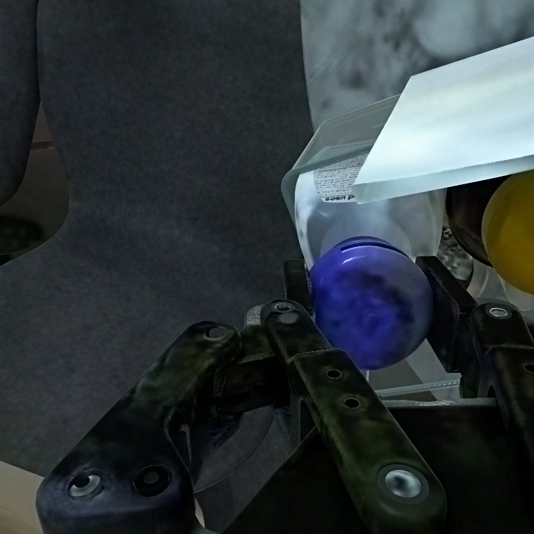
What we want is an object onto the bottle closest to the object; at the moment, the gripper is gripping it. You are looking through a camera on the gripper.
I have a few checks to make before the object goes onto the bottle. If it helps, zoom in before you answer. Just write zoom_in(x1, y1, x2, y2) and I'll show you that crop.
zoom_in(260, 170, 470, 380)
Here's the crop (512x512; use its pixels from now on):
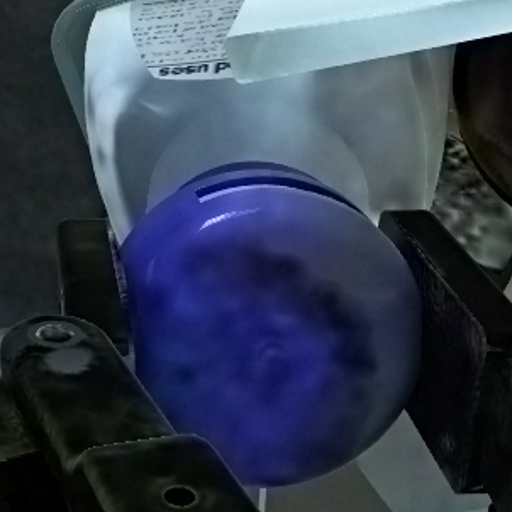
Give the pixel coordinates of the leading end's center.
(248, 312)
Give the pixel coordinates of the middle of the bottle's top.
(252, 255)
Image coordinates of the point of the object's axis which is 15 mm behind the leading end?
(271, 354)
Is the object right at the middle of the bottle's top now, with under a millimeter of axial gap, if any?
no
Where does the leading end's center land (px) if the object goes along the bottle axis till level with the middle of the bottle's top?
(253, 253)
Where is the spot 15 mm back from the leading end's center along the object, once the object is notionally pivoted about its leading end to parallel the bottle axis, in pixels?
(243, 374)
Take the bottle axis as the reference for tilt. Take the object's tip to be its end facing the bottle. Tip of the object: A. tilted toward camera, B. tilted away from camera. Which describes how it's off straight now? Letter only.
B
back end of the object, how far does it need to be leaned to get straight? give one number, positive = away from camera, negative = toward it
+11.2°
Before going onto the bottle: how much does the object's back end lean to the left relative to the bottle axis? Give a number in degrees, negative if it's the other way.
-12.1
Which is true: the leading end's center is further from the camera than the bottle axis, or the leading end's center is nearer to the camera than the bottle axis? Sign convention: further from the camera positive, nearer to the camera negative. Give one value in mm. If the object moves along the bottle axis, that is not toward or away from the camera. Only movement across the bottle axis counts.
-0.3
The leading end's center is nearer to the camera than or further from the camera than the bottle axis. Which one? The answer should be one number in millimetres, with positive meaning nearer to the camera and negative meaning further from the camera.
0.3
